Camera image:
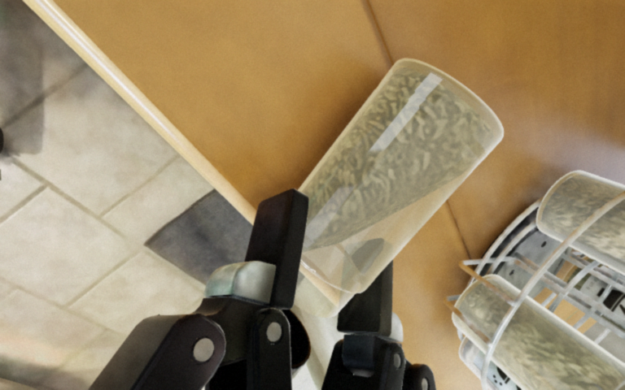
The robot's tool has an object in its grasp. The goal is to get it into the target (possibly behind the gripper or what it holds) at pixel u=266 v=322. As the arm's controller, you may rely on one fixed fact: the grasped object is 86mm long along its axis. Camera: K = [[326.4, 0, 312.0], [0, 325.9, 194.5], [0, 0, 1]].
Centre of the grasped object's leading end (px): (300, 276)
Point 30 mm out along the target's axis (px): (305, 267)
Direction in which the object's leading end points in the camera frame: [-0.60, 0.77, 0.22]
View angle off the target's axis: 58°
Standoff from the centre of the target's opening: 27 mm
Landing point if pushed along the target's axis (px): (264, 326)
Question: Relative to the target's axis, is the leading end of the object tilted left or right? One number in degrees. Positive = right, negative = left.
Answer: -4
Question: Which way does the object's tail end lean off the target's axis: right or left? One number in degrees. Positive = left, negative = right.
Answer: -4
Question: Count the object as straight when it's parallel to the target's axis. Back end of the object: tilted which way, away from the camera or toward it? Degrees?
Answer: Toward the camera, 3°
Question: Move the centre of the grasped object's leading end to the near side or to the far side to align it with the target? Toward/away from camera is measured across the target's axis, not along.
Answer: Far side
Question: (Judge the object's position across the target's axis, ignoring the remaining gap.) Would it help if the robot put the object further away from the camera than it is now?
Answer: Yes
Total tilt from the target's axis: 5°
